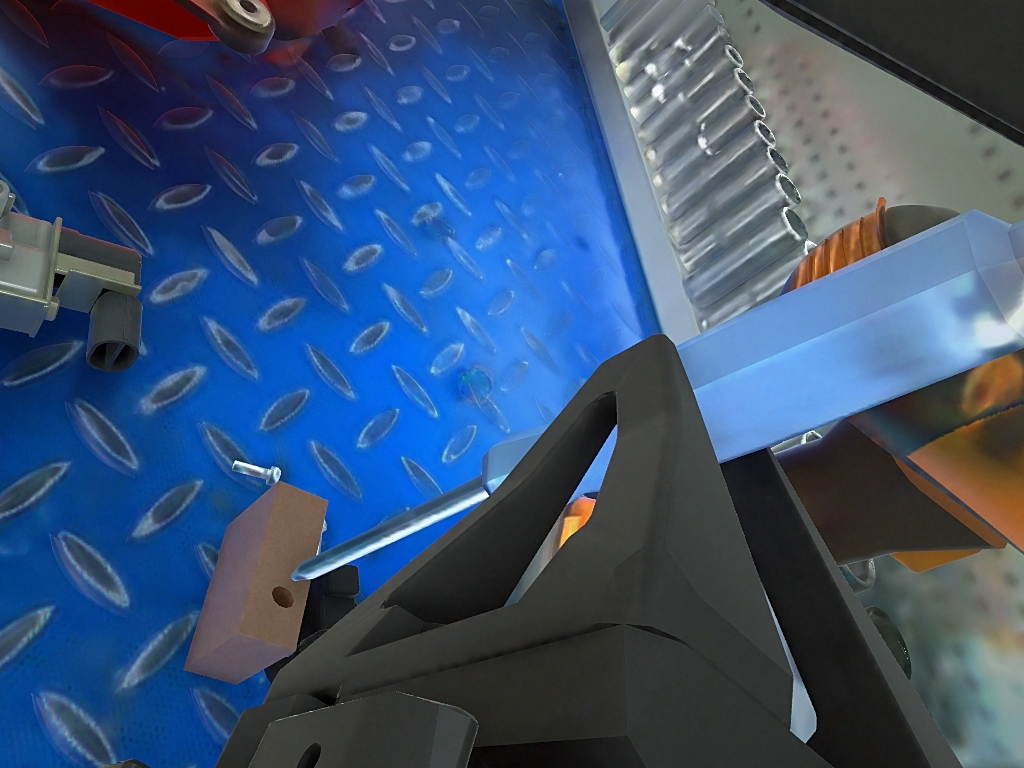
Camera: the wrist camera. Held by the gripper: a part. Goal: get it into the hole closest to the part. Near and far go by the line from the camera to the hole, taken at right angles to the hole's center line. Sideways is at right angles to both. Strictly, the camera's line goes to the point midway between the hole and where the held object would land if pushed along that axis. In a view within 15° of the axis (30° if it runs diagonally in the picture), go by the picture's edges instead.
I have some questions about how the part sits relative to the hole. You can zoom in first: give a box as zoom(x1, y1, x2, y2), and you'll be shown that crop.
zoom(240, 520, 340, 620)
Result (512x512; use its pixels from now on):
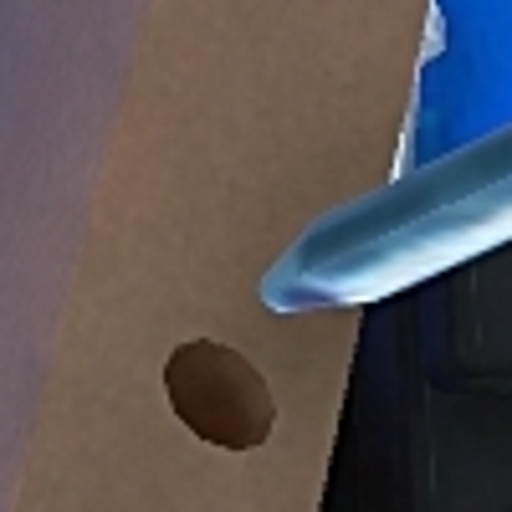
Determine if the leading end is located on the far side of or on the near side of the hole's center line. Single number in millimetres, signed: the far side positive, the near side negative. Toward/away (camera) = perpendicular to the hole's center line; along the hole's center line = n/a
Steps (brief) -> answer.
Leading end at (275, 293), hole at (219, 395)
Gap along the axis ≈ 6.4 mm
Pushed straight in, it lands at (224, 328)
Its miss has a component of 40.4 px to the far side
Scale that way ≈ 16.06 px/mm
Offset = 40.4 / 16.06 = 2.5 mm
=> +2.5
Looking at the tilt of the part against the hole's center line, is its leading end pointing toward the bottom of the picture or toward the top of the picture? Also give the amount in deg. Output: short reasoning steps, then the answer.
Leading end at (275, 293)
10 mm back along its center line: (365, 255)
If it were straight, that would be at (359, 234)
The difference has a component of 20.5 px toward the bottom of the picture
At about 18.3 px/mm, that's 20.5 / 18.3 = 1.1 mm
Its tail end leans asin(1.1 / 10) = 6° that way, so its leading end points toward the top of the picture
=> 6° up
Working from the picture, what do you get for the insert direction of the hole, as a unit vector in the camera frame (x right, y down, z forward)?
[-0.62, 0.47, 0.63]
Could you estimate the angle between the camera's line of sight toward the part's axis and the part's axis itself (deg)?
30
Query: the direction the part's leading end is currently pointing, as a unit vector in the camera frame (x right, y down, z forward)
[-0.66, 0.36, 0.66]
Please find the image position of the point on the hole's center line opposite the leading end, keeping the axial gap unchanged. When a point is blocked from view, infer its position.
(271, 360)
